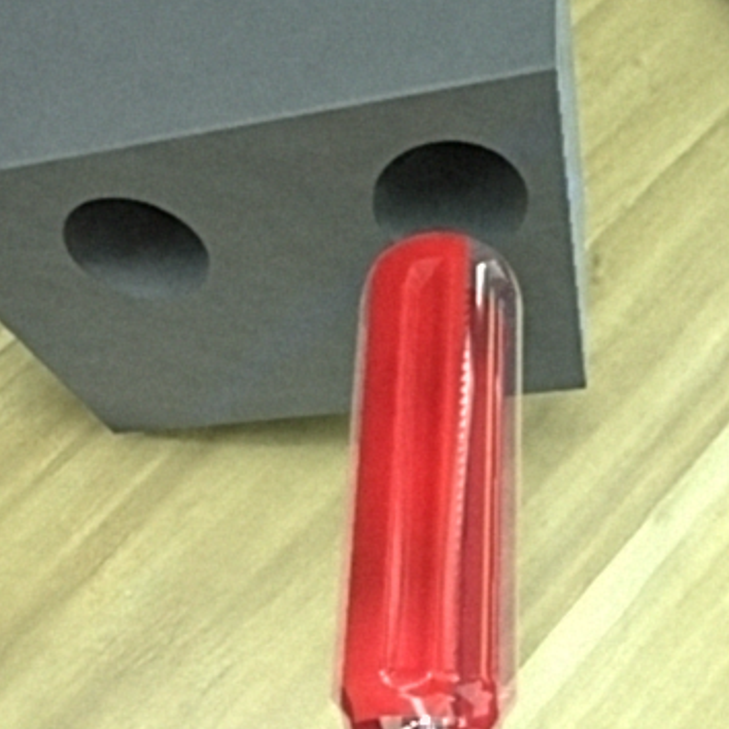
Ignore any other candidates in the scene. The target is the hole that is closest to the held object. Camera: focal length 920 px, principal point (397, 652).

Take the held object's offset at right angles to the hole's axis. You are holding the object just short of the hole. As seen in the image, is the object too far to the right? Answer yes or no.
No
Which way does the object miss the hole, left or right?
left
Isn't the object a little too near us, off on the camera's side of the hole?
Yes
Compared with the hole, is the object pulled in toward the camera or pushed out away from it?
Pulled in
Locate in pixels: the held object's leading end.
(442, 273)
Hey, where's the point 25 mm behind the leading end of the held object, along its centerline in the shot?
(435, 431)
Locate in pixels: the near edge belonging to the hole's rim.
(452, 140)
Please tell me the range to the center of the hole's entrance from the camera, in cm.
15.7 cm
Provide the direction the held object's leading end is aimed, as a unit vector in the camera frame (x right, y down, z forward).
[0.05, -0.95, 0.30]
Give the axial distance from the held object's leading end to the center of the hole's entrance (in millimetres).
18.7
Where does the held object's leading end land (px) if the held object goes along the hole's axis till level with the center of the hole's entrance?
(446, 167)
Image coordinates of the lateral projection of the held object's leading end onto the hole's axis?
(445, 308)
